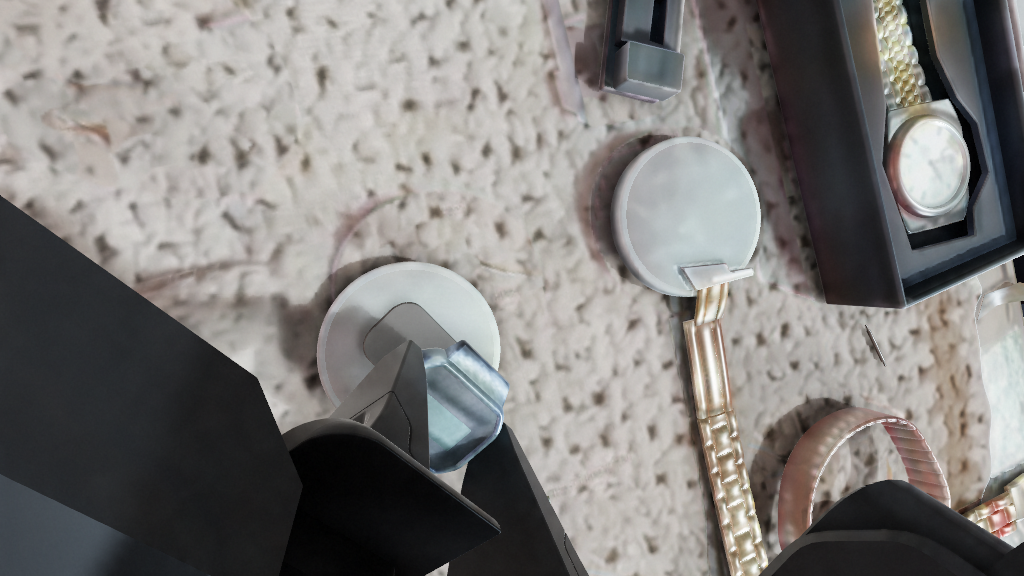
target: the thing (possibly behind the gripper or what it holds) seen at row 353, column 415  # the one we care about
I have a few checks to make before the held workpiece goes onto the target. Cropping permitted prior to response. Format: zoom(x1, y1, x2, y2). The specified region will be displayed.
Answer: zoom(310, 230, 570, 490)
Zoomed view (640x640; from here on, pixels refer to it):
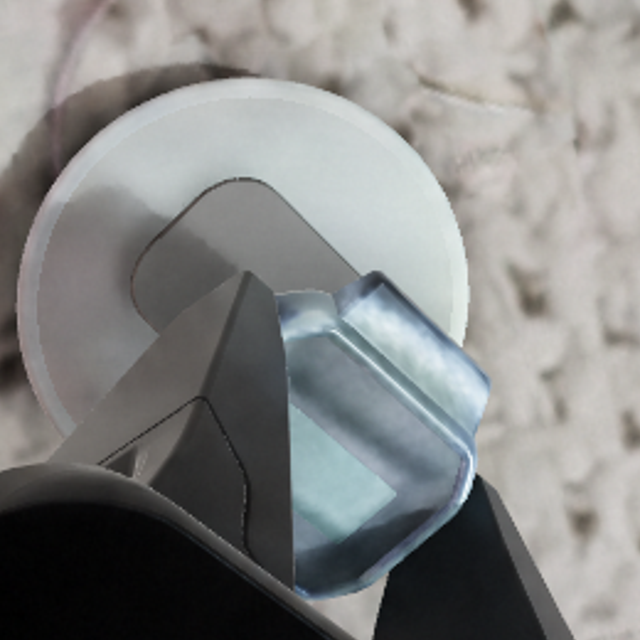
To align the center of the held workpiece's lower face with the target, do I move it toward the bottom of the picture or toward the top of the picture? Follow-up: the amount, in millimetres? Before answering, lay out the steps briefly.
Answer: Leading end at [305, 430], target at [260, 303]
Gap along the axis ≈ 20.9 mm
Pushed straight on, it lands at [286, 393]
Its miss has a component of 91.2 px toward the bottom of the picture
Scale that way ≈ 7.92 px/mm
Offset = 91.2 / 7.92 = 11.5 mm
So: Up, 11.5 mm
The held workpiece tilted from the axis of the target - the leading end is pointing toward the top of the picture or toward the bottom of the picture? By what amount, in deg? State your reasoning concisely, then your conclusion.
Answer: Leading end at [305, 430]
10 mm back along its center line: [320, 485]
If it were straight, that would be at [316, 452]
The difference has a component of 35.2 px toward the bottom of the picture
At about 9.49 px/mm, that's 35.2 / 9.49 = 3.7 mm
Its back end leans asin(3.7 / 10) = 22° that way, so its leading end points toward the top of the picture
So: Up, 22°
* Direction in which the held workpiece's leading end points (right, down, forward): [-0.28, -0.39, 0.88]
